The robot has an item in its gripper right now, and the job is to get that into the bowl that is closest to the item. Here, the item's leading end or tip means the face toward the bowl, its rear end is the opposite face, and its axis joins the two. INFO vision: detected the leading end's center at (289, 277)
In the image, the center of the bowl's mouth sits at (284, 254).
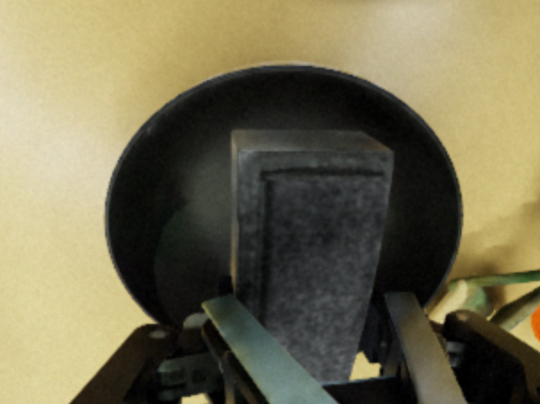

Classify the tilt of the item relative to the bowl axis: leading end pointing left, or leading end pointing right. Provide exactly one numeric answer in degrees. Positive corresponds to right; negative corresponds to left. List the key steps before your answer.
Leading end at (289, 277)
30 mm back along its center line: (303, 320)
If it were straight, that would be at (289, 331)
The difference has a component of 13.4 px right
At about 2.72 px/mm, that's 13.4 / 2.72 = 4.9 mm
Its rear end leans asin(4.9 / 30) = 9° that way, so its leading end points left
Answer: -9
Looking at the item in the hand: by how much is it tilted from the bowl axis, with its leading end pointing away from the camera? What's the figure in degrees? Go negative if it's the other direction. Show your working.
If it were straight, the item would be seen about 42° from end-on
It's seen about 34° from end-on
Its rear end leans 42 - 34 = 8° closer to the camera, so its leading end points farther from the camera
Answer: +8
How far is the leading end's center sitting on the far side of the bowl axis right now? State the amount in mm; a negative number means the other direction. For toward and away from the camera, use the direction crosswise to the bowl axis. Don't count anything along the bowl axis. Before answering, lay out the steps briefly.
Leading end at (289, 277), bowl at (284, 254)
Gap along the axis ≈ 16.3 mm
Pushed straight in, it lands at (288, 253)
Its miss has a component of 1.4 px closer to the camera
Scale that way ≈ 1.72 px/mm
Offset = 1.4 / 1.72 = 0.8 mm
Answer: -0.8
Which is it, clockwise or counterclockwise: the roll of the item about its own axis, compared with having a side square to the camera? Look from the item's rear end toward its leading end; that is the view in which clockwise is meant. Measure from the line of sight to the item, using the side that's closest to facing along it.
Clockwise
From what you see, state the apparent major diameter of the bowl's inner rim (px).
349
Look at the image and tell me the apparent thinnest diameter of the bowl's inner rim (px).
291
